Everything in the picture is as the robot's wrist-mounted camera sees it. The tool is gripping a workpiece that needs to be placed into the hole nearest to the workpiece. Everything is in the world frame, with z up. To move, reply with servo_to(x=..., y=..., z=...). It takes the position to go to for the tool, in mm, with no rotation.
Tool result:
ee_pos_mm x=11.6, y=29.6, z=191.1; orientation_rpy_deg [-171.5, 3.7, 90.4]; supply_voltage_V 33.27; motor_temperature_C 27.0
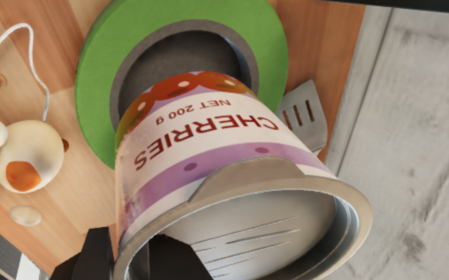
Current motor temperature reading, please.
27.0 C

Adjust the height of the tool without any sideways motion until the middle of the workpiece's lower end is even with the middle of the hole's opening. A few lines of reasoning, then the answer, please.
Now at x=11.6, y=29.6, z=191.1
Move by x=0.0, y=0.0, z=-23.9
x: 11.6 + 0.0 = 11.6
y: 29.6 + 0.0 = 29.6
z: 191.1 - 23.9 = 167.2
=> servo_to(x=11.6, y=29.6, z=167.2)

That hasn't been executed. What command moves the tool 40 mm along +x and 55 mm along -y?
servo_to(x=51.6, y=-25.4, z=191.1)
